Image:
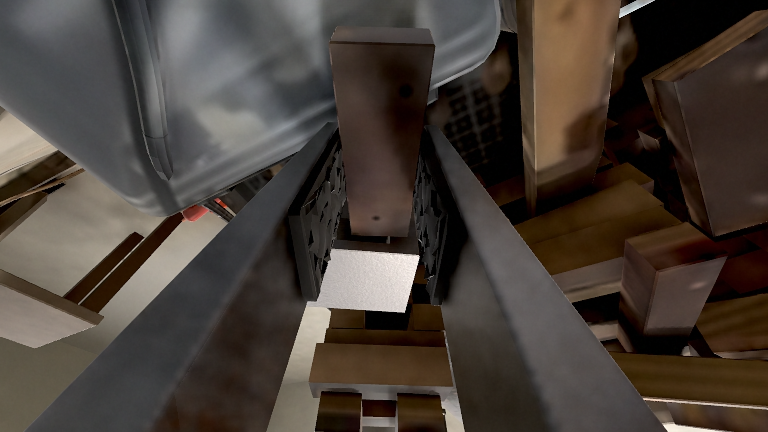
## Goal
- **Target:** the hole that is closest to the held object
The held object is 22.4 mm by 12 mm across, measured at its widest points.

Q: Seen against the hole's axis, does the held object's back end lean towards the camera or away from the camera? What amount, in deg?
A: towards, 9 degrees
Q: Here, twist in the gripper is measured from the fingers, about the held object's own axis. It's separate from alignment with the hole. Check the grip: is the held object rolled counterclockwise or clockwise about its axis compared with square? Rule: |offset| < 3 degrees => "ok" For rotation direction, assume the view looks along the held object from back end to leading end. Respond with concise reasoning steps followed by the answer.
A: Across its leading end, its midline runs from (352, 224) to (407, 225)
Square in the fingers, that would run from (352, 224) to (407, 225)
So it's rolled about 0°
So: ok
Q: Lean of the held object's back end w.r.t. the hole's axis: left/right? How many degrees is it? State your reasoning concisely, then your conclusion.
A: Leading end at (380, 224)
50 mm back along its center line: (381, 107)
If it were straight, that would be at (394, 97)
The difference has a component of 12.5 px left
At about 3.56 px/mm, that's 12.5 / 3.56 = 3.5 mm
Its back end leans asin(3.5 / 50) = 4° that way, so its leading end points right
So: left, 4 degrees
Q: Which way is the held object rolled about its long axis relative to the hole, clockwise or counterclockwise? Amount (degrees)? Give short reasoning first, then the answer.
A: Across its leading end, its midline runs from (352, 224) to (407, 225)
Matched to the hole, that would run from (352, 224) to (407, 225)
So it's rolled about 0°
So: 0 degrees
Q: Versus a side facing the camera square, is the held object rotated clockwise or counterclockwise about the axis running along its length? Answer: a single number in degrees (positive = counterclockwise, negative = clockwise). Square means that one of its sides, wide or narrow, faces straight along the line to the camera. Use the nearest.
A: -1
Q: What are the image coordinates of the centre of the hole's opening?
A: (361, 230)
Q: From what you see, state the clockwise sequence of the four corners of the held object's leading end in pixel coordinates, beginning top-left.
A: (354, 213), (406, 214), (407, 237), (351, 235)
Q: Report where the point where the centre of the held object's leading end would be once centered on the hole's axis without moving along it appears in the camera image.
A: (361, 224)
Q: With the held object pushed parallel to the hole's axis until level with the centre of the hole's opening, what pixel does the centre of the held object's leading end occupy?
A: (379, 230)
